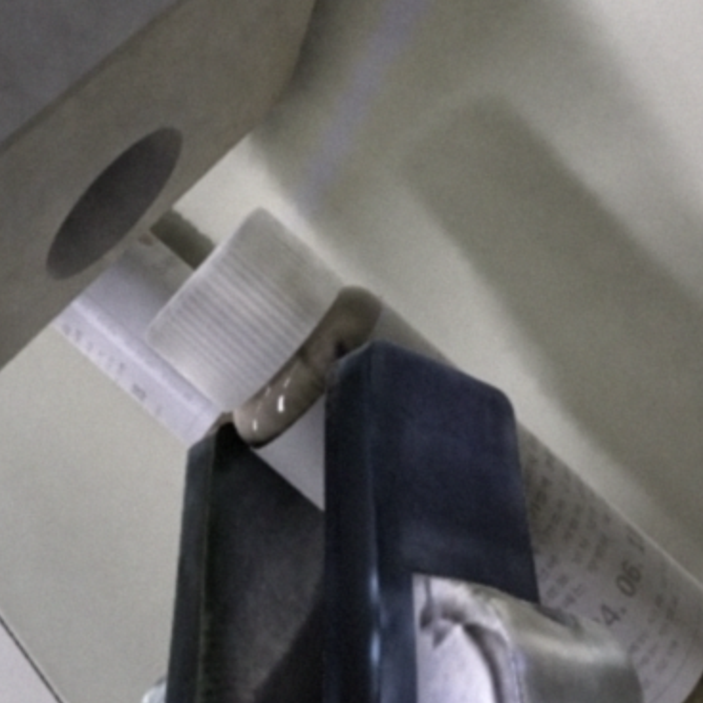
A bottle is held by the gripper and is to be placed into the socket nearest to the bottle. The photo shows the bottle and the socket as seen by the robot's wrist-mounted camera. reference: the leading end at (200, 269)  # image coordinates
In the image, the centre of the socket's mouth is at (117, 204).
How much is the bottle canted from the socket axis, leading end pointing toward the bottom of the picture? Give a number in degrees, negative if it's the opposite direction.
-1
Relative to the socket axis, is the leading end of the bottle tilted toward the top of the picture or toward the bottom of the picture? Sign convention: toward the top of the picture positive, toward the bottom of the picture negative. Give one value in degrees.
1
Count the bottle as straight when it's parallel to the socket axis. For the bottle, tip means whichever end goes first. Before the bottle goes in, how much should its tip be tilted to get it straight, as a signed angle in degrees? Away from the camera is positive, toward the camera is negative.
+13°
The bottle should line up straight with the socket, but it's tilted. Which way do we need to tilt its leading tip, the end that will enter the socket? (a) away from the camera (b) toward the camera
a
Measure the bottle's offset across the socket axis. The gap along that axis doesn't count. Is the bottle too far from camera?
No
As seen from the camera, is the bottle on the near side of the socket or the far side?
near
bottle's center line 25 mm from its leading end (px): (355, 405)
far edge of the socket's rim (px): (137, 221)
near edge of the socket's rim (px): (91, 183)
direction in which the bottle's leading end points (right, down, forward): [-0.74, -0.66, -0.10]
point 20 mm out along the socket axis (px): (241, 309)
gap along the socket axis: 13.4 mm
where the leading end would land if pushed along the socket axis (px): (116, 198)
